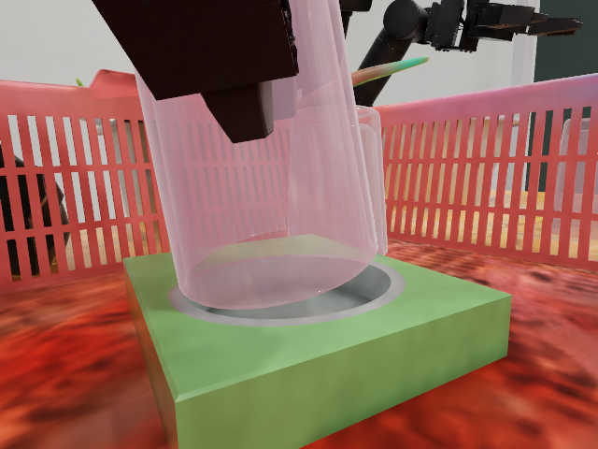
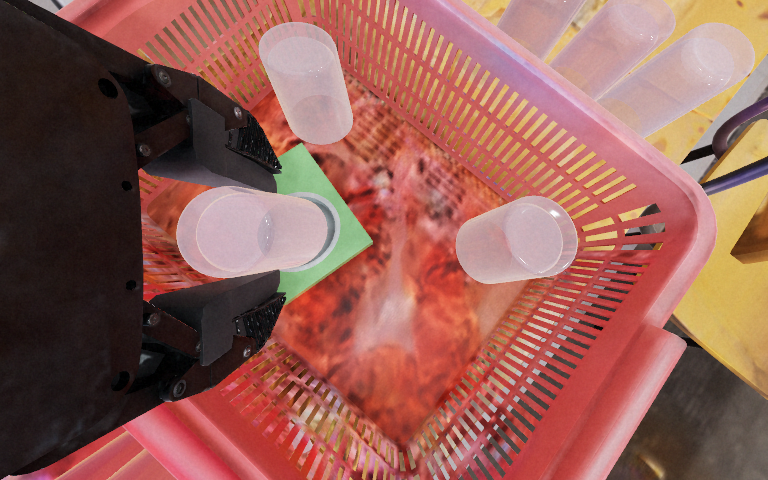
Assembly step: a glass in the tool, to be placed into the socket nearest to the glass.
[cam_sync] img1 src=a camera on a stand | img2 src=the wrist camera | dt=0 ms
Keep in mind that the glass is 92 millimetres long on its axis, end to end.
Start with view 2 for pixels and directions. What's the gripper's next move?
Tilt the glass's rear end 6° right and 10° up in the image, pivoting on its leading end. Move the glass 2 mm right and 3 mm up in the image. Then push it straight in.
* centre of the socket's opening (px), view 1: (290, 280)
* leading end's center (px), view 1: (281, 259)
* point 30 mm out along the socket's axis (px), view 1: (288, 192)
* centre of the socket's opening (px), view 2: (297, 231)
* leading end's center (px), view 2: (291, 232)
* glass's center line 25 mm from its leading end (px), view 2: (278, 233)
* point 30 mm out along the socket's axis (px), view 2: (286, 224)
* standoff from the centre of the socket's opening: 8 mm
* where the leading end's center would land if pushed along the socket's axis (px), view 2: (294, 234)
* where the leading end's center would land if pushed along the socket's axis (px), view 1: (282, 283)
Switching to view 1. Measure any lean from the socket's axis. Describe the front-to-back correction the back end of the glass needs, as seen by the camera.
Leaning away from the camera
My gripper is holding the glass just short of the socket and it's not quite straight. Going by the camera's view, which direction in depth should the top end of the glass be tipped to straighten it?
Away from the camera
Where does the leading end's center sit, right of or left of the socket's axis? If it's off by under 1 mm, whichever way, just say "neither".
left
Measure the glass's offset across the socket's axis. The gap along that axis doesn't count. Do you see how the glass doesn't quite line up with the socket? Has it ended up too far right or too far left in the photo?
It's ended up too far left.
